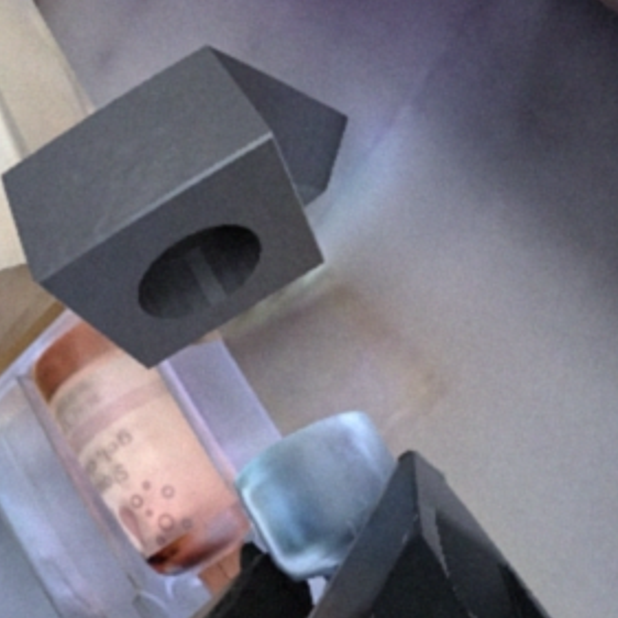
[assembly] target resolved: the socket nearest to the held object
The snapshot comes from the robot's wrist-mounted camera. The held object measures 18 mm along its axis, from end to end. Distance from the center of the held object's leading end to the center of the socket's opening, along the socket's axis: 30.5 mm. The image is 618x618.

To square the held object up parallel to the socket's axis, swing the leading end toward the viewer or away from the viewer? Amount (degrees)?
1 degree toward
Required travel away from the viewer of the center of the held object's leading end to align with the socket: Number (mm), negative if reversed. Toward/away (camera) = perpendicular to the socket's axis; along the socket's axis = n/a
4.7
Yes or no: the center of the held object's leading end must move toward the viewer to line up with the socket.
no
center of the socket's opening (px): (200, 274)
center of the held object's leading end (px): (301, 452)
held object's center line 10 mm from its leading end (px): (344, 528)
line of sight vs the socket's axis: 57 degrees
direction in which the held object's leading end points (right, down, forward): [-0.46, -0.75, 0.48]
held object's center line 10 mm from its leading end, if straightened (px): (345, 528)
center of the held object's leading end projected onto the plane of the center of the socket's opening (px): (192, 256)
